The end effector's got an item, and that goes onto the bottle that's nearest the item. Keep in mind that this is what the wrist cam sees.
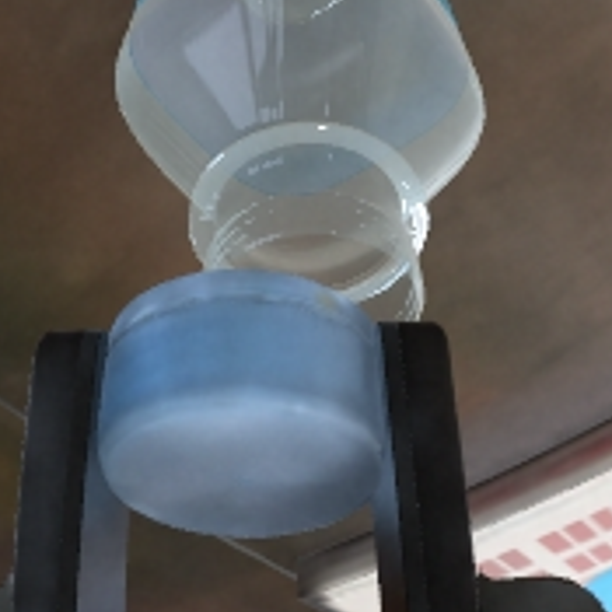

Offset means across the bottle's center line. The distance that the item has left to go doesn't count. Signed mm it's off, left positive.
7.9 mm
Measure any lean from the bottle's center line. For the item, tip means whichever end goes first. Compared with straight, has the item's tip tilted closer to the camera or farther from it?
Closer to the camera.
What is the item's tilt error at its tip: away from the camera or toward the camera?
The tip is off by 5° toward the camera.
